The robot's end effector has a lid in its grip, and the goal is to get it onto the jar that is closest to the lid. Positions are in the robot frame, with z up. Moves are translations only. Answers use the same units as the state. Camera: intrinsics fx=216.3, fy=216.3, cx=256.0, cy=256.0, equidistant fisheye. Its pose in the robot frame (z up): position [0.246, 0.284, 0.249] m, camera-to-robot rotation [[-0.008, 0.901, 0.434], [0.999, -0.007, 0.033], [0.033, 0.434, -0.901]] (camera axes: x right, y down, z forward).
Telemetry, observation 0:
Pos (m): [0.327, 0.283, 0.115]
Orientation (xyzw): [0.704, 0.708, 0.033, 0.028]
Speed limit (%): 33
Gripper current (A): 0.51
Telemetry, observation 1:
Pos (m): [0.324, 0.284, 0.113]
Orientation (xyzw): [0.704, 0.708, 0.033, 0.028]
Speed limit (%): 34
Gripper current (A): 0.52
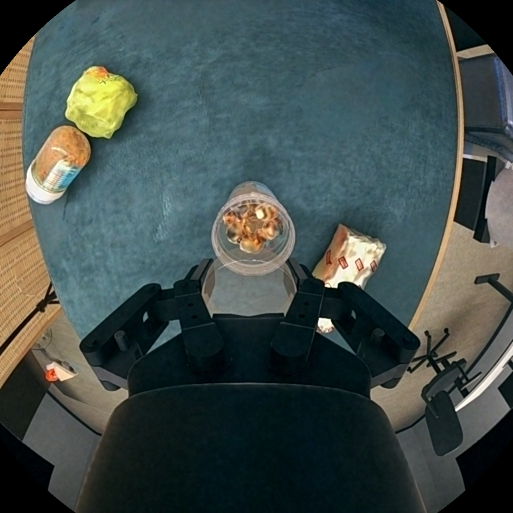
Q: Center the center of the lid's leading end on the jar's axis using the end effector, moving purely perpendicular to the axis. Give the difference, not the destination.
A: [-0.024, 0.003, 0.000]

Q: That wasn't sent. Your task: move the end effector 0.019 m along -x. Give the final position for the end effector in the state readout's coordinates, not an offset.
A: [0.305, 0.284, 0.113]

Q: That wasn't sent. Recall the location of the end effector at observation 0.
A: [0.327, 0.283, 0.115]
